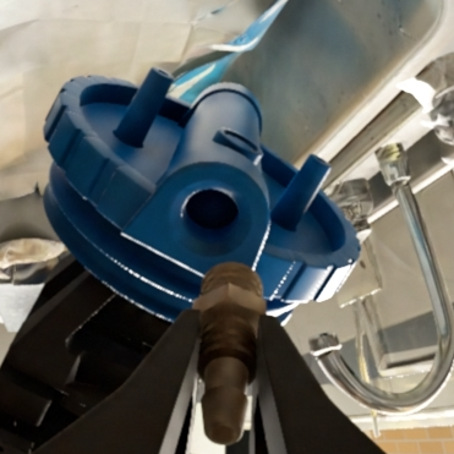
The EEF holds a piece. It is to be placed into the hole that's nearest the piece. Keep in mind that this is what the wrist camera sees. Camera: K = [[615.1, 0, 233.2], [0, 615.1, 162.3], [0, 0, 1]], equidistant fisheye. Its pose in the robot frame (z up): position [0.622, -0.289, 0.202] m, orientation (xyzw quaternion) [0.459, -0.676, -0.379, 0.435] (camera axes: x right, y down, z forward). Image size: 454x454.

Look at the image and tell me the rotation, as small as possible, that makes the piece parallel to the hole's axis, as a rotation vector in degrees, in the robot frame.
[1, 3, -1]
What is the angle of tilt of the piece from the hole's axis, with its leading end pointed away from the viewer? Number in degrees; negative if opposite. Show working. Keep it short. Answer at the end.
Leading end at [231, 286]
30 mm back along its center line: [226, 376]
If it were straight, that would be at [227, 367]
The difference has a component of 8.9 px away from the viewer
At about 4.49 px/mm, that's 8.9 / 4.49 = 2.0 mm
Its rear end leans asin(2.0 / 30) = 4° that way, so its leading end points toward the viewer
Answer: -4
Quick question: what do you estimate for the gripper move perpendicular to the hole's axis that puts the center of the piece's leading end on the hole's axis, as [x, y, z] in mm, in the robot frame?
[6.5, 2.1, -9.1]
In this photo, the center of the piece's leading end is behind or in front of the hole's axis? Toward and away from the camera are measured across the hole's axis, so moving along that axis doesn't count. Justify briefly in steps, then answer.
Leading end at [231, 286], hole at [210, 219]
Gap along the axis ≈ 14.6 mm
Pushed straight in, it lands at [233, 257]
Its miss has a component of 35.8 px away from the viewer
Scale that way ≈ 3.84 px/mm
Offset = 35.8 / 3.84 = 9.3 mm
Answer: behind
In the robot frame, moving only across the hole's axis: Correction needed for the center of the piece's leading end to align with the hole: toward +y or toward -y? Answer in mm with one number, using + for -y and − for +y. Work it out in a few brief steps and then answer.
Move to the right ≈ -6.4 mm, along [-0.23, -0.91, 0.33]
Move away from the viewer ≈ -9.3 mm, along [-0.53, 0.40, 0.75]
y: -6.4 × -0.91 + -9.3 × 0.4 = 2.1 mm
Answer: -2.1
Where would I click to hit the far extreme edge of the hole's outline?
[206, 252]
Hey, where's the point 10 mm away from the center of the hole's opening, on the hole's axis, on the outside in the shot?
[207, 236]
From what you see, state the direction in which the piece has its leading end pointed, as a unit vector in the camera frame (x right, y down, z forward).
[0.03, -0.35, 0.93]
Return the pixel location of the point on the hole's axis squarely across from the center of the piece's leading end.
[205, 245]
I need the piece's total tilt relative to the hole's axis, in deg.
4°
